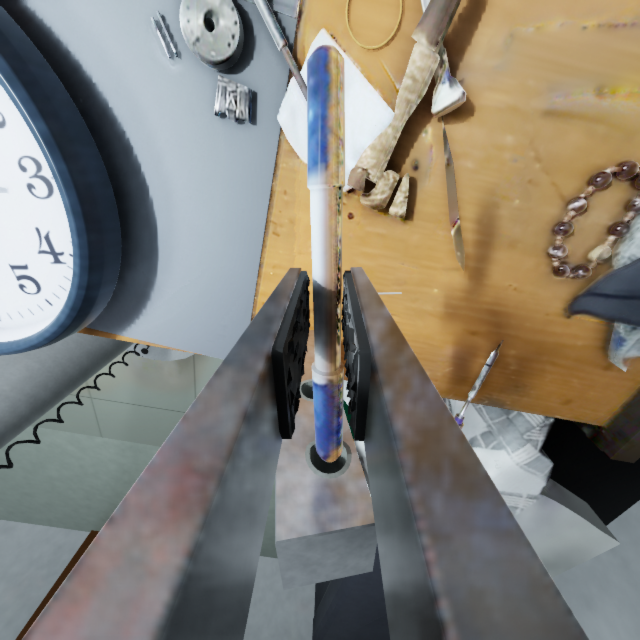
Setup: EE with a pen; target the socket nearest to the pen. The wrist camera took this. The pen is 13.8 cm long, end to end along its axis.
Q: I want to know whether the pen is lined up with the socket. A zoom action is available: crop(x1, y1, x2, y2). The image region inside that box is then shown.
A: crop(260, 370, 420, 530)
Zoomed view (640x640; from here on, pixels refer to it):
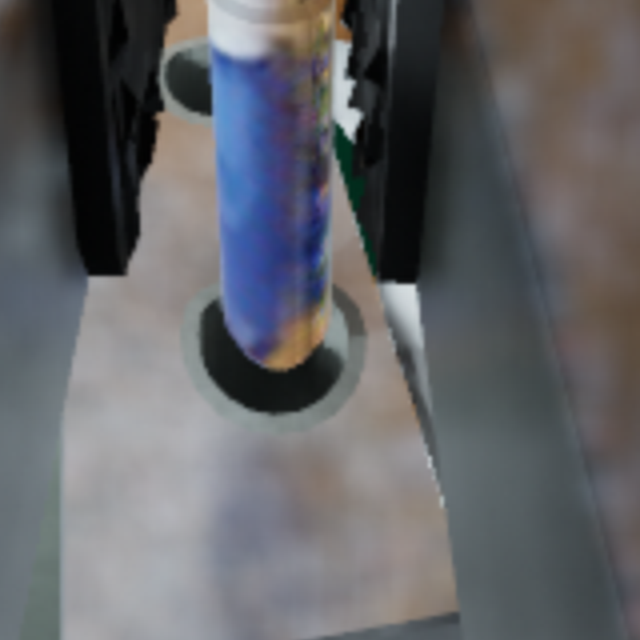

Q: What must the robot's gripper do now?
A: Tilt the pen's tail end 4° toward the viewer, pivoting on its leading end. Move the pen 3.5 mm away from the viewer. Then slide it straight in.
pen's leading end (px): (276, 339)
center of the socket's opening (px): (272, 339)
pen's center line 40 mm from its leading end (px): (273, 40)
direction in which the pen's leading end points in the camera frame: [0.02, 0.92, 0.38]
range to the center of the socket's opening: 13.9 cm
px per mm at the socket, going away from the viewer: 7.7
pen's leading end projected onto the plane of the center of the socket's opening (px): (276, 366)
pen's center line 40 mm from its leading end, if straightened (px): (275, 60)
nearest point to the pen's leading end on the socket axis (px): (271, 312)
